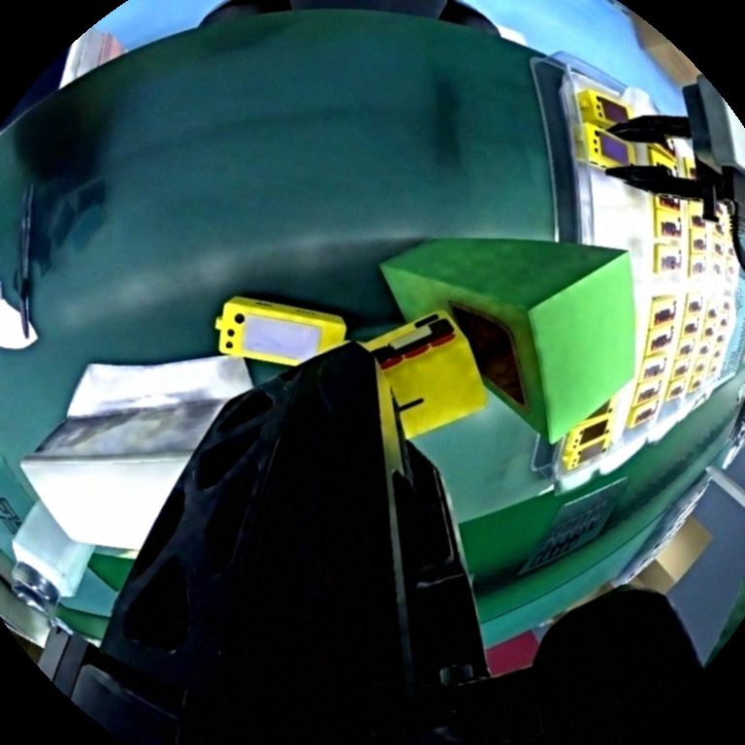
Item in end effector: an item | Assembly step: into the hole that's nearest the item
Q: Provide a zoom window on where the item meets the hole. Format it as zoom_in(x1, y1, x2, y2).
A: zoom_in(340, 240, 540, 440)
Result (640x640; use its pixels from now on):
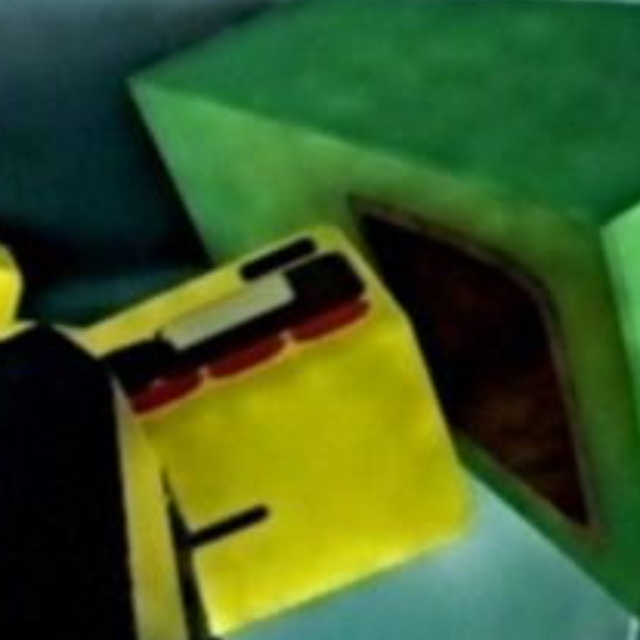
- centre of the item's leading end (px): (405, 359)
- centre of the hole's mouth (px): (470, 358)
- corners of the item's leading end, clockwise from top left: (332, 214), (410, 311), (484, 531), (402, 392)
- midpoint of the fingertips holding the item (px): (64, 483)
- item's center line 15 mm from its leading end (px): (242, 430)
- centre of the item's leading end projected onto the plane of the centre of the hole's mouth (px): (456, 330)
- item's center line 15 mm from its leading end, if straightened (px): (251, 446)

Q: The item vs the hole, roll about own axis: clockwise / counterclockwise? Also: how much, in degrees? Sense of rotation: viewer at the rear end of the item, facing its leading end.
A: 2 deg counterclockwise

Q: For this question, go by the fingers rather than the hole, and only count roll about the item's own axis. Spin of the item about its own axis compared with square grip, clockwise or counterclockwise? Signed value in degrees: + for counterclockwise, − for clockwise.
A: -1

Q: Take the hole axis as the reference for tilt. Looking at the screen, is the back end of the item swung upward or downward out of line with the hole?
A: upward

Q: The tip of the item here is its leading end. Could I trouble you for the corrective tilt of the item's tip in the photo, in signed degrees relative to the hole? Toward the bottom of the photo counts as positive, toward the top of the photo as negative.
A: -6°

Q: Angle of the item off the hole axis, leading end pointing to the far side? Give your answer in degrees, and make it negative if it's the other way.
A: -11
